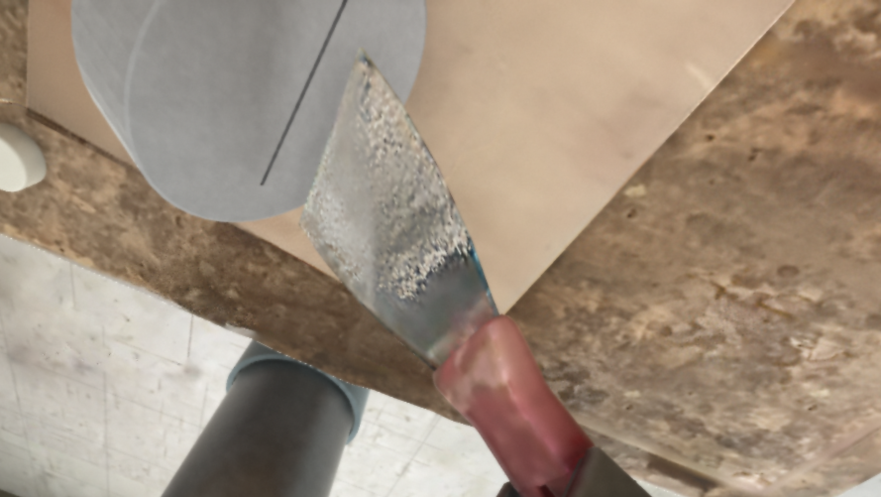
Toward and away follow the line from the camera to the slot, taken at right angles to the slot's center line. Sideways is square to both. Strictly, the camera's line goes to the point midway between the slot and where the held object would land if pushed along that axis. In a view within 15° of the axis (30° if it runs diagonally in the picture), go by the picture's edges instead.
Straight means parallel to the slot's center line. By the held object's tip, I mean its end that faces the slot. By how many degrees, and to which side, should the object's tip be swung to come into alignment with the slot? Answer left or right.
5 degrees, left
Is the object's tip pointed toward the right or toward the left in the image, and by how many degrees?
Toward the right, 5°
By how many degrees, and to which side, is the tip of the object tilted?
5° to the right
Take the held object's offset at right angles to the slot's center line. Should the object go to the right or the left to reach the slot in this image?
The right
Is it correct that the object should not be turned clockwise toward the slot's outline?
No
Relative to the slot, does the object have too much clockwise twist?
No.
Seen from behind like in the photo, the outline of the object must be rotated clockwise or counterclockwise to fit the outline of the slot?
clockwise
